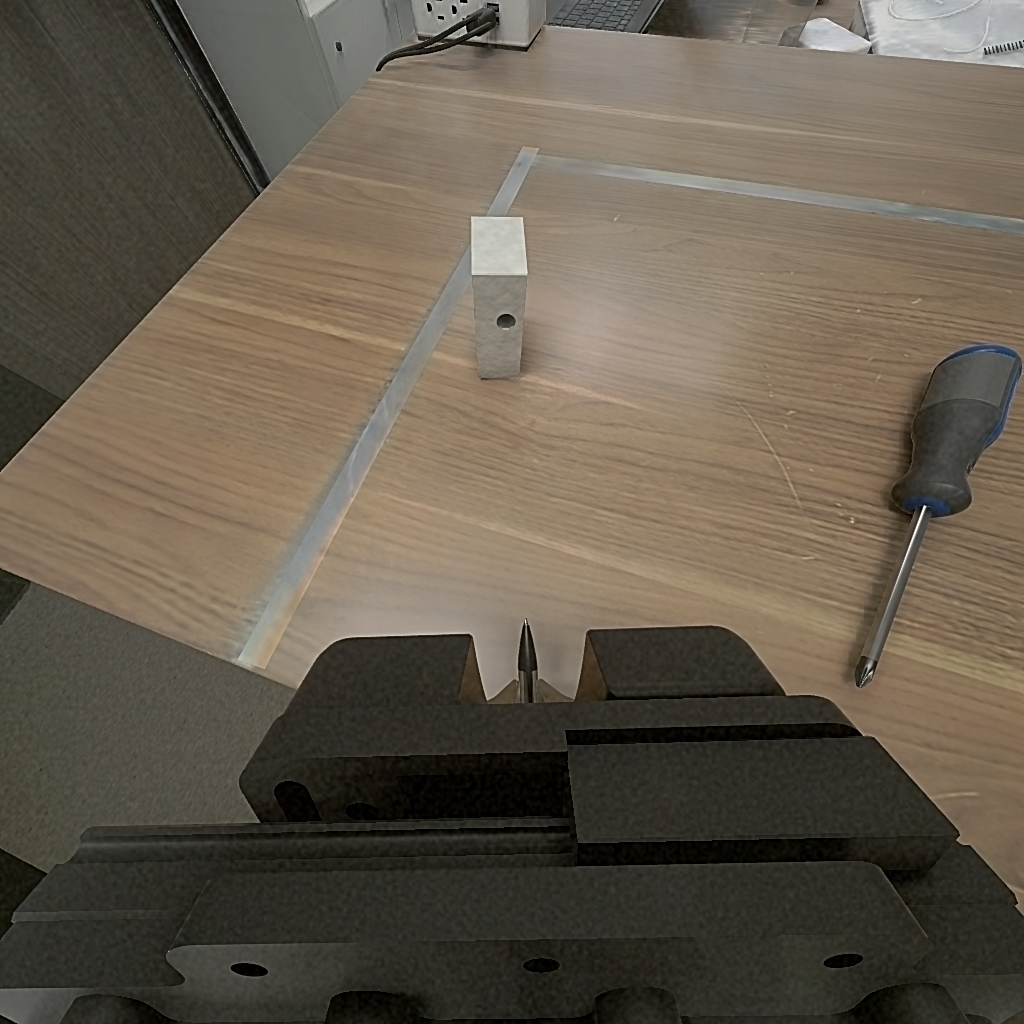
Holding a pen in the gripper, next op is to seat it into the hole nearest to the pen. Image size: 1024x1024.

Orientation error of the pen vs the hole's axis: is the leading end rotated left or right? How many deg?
0.8 degrees right
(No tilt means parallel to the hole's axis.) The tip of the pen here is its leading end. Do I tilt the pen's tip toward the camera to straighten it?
No.
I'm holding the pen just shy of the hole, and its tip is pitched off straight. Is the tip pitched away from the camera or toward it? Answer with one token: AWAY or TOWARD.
TOWARD
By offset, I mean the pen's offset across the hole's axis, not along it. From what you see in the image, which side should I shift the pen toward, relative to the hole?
The left
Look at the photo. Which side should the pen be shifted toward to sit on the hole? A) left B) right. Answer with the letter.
A
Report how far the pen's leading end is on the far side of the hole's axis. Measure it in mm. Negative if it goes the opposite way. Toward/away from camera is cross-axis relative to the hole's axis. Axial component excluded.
2.6
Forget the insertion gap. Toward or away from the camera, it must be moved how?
Toward the camera
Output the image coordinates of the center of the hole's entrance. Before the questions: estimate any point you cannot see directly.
(506, 322)
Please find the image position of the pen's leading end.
(525, 618)
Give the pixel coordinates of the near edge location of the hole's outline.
(505, 313)
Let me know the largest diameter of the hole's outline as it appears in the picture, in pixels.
19
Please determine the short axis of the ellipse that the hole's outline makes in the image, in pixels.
16
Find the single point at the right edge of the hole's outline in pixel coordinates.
(515, 321)
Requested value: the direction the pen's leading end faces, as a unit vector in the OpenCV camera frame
[-0.04, -0.99, 0.10]
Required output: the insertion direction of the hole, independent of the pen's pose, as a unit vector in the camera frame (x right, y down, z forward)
[-0.04, -0.93, 0.37]
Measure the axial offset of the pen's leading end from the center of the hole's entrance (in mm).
161.1
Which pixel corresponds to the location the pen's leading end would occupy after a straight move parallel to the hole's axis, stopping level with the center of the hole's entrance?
(509, 325)
